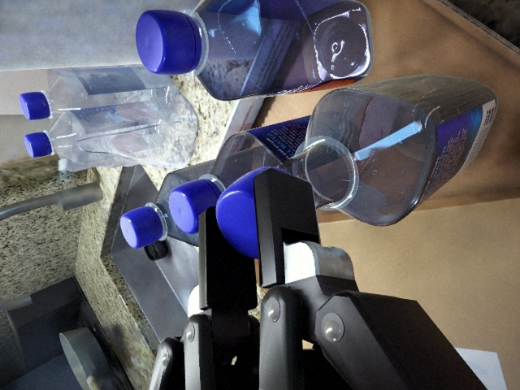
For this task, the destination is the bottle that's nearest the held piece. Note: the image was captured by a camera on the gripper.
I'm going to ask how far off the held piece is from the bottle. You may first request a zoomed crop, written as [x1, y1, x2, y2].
[200, 90, 370, 260]
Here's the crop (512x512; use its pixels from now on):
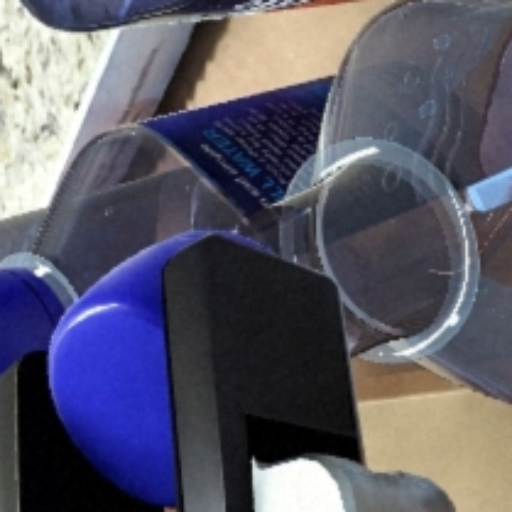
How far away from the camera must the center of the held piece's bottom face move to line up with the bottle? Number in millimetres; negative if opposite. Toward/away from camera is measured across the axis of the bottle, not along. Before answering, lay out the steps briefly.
Leading end at x=231, y=330, bottle at x=291, y=290
Gap along the axis ≈ 7.2 mm
Pushed straight on, it lands at x=266, y=314
Its miss has a component of 33.0 px away from the camera
Scale that way ≈ 5.45 px/mm
Offset = 33.0 / 5.45 = 6.1 mm
So: -6.1
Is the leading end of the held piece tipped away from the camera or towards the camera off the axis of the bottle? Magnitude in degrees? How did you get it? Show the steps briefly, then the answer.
If it were straight, the held piece would be seen about 47° from end-on
It's seen about 41° from end-on
Its back end leans 47 - 41 = 6° towards the camera, so its leading end points away from the camera
So: Away, 6 degrees
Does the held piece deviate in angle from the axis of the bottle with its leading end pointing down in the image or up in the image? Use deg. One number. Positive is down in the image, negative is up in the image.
-10
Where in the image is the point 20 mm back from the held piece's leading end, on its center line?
x=146, y=404
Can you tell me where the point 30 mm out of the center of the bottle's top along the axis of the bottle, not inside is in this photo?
x=126, y=365
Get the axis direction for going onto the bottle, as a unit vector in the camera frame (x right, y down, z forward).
[0.69, -0.30, 0.66]
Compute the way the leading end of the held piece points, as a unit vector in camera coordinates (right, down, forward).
[0.53, -0.42, 0.74]
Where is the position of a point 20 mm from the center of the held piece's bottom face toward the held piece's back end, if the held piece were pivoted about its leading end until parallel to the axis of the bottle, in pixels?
x=120, y=382
